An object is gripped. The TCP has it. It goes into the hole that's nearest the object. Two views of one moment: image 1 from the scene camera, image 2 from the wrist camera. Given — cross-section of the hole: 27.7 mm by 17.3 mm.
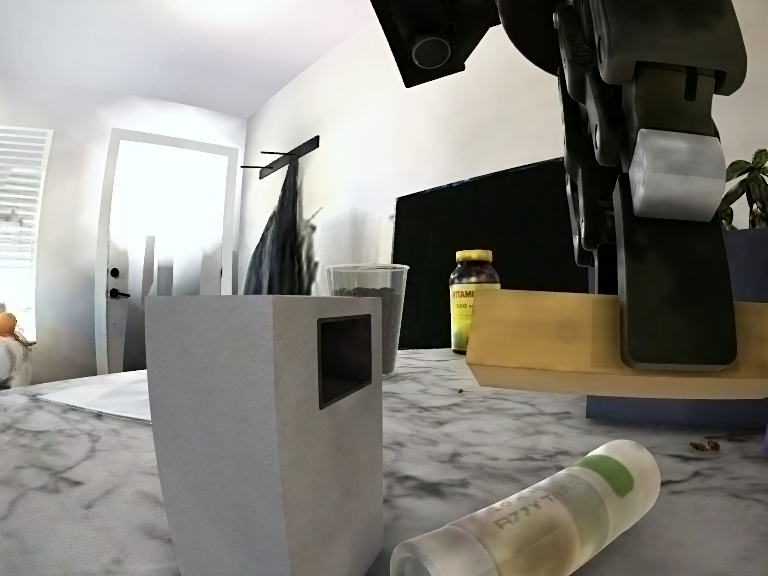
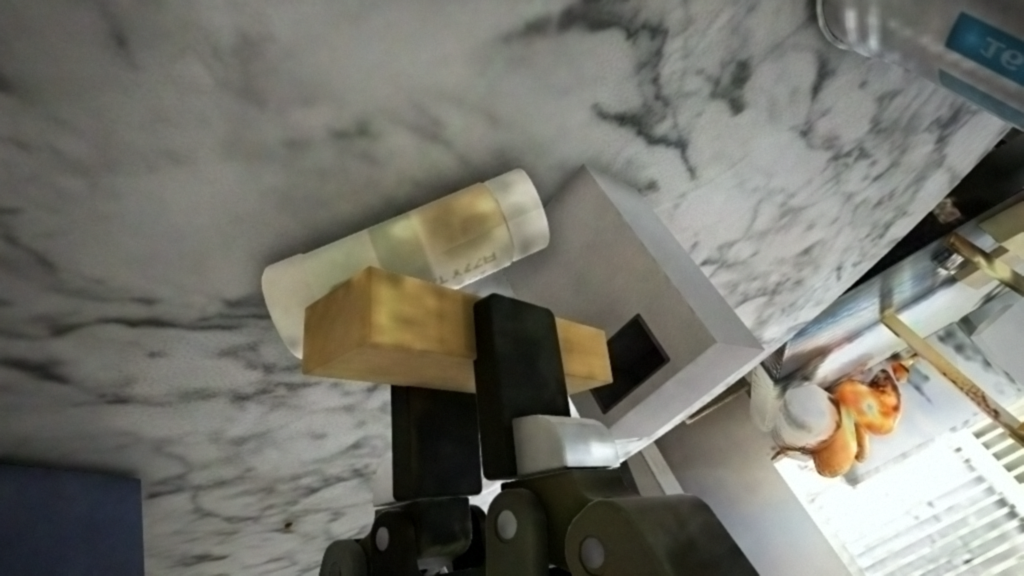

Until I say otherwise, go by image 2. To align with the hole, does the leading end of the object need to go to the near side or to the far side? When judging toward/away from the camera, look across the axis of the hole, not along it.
Far side

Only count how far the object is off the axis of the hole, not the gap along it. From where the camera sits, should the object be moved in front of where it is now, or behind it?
behind

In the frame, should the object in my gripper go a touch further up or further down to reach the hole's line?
up

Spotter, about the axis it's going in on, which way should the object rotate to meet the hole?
Counterclockwise

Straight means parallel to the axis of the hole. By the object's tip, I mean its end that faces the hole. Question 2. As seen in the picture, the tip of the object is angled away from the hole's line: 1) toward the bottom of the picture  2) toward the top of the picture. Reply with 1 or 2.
1

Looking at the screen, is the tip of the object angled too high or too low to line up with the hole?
Too low

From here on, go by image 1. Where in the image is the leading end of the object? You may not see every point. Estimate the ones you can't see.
(477, 342)

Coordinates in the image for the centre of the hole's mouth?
(348, 356)

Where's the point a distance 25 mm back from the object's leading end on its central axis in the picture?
(594, 350)

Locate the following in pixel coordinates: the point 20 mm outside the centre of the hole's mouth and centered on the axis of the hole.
(431, 359)

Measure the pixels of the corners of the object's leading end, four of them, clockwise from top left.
(474, 286), (486, 327), (478, 386), (464, 363)

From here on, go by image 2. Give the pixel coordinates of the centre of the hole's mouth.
(621, 364)

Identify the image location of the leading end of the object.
(573, 367)

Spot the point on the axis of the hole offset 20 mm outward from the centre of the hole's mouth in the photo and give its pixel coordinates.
(583, 361)

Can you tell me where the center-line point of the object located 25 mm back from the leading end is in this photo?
(512, 355)

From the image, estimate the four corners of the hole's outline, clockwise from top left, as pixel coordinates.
(581, 367), (636, 317), (665, 360), (605, 410)

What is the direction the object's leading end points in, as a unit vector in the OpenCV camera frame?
[0.70, 0.21, 0.68]

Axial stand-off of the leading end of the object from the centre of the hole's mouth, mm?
30 mm

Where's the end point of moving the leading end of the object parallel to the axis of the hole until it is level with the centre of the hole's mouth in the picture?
(632, 370)

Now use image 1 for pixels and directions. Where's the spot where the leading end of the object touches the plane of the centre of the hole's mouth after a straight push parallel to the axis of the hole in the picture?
(344, 339)

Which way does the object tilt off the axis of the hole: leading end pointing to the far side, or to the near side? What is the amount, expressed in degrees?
2° to the far side

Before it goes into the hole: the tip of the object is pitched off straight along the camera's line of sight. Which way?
Away from the lens
